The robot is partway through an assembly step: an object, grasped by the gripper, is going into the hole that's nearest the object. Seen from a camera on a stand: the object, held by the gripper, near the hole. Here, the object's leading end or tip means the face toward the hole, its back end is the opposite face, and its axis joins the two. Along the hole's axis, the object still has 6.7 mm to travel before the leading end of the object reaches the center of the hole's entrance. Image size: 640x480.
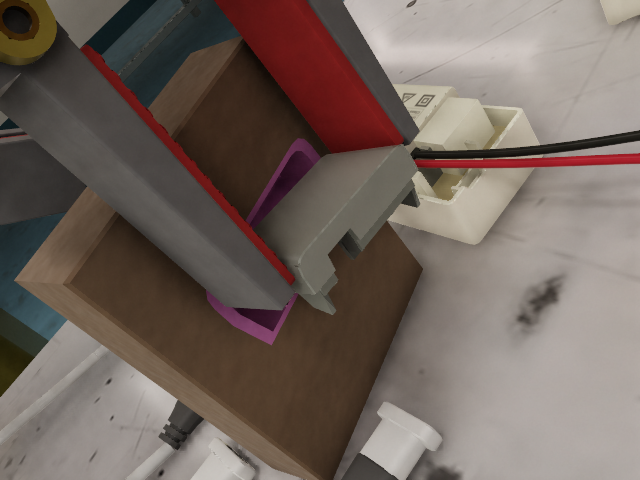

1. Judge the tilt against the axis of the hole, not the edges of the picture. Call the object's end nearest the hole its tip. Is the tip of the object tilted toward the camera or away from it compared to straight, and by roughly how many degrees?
Away from the camera, 7°

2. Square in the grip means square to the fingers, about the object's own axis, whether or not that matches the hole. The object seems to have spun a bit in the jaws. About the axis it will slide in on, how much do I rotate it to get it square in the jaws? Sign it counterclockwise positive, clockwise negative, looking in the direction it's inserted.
3°

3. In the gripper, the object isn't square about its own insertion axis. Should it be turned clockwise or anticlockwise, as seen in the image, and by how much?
anticlockwise, 3°

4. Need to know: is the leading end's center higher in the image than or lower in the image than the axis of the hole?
Higher

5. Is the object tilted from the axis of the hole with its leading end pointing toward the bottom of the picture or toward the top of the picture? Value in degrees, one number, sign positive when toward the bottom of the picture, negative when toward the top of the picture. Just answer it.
-1

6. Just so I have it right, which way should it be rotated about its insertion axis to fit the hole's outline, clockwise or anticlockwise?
Anticlockwise

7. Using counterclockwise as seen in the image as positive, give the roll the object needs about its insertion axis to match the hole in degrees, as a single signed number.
10

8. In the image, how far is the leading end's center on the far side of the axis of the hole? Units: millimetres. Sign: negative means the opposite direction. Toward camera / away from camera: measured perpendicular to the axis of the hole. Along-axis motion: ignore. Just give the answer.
-1.4

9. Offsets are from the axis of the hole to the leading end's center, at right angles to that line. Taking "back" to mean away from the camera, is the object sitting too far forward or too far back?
too far forward
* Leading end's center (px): (298, 228)
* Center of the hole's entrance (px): (283, 239)
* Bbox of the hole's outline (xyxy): [217, 152, 336, 331]
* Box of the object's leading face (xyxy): [231, 155, 357, 306]
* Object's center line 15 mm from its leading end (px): (340, 228)
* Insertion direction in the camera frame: [-0.73, 0.01, 0.68]
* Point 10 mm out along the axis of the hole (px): (313, 239)
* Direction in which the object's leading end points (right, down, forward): [-0.64, -0.01, 0.77]
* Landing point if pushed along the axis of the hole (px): (279, 229)
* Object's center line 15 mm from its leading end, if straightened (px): (346, 227)
